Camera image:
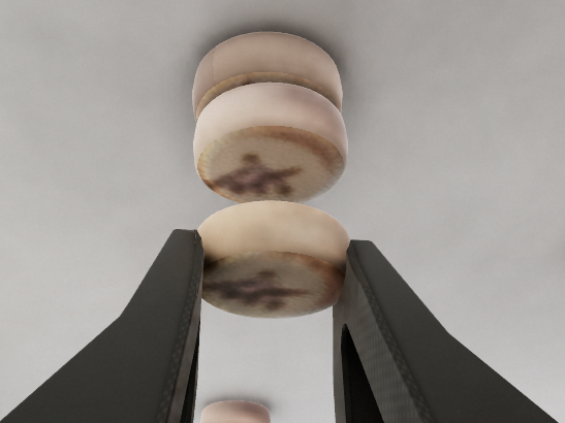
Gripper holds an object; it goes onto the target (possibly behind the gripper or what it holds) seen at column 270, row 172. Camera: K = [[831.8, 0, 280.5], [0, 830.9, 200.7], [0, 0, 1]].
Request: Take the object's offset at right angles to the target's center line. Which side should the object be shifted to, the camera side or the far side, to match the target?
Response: The camera side, 4 mm.
